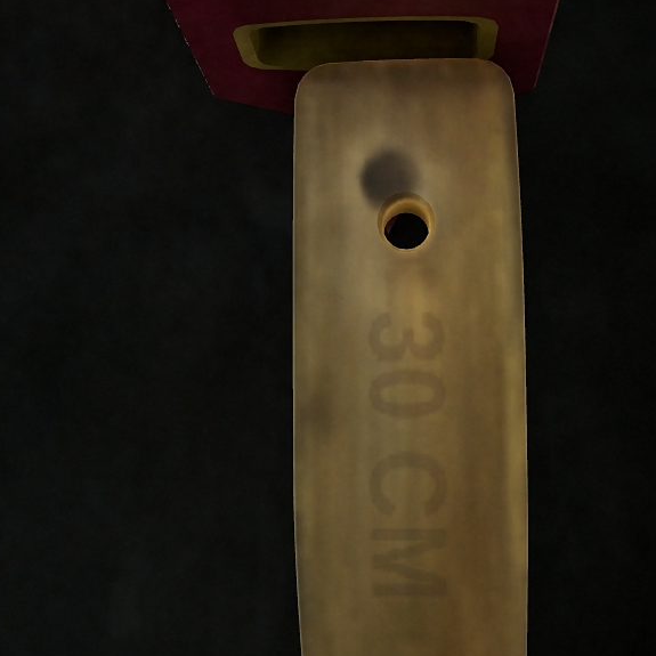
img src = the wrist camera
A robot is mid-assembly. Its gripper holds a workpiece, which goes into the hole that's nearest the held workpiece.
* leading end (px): (401, 69)
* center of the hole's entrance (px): (365, 45)
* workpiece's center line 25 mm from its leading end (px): (403, 278)
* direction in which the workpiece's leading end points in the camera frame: [0.00, -0.99, 0.12]
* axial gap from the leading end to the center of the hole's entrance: 1.9 mm
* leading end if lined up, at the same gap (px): (365, 60)
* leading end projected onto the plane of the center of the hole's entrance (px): (401, 54)
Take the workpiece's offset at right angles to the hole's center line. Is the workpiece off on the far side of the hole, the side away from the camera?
Yes
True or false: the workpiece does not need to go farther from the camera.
True
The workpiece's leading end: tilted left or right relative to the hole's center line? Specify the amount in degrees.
1° left
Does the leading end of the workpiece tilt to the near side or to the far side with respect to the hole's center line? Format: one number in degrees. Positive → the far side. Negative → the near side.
-7
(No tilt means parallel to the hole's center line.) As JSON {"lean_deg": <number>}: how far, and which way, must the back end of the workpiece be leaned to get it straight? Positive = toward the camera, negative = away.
{"lean_deg": 7}
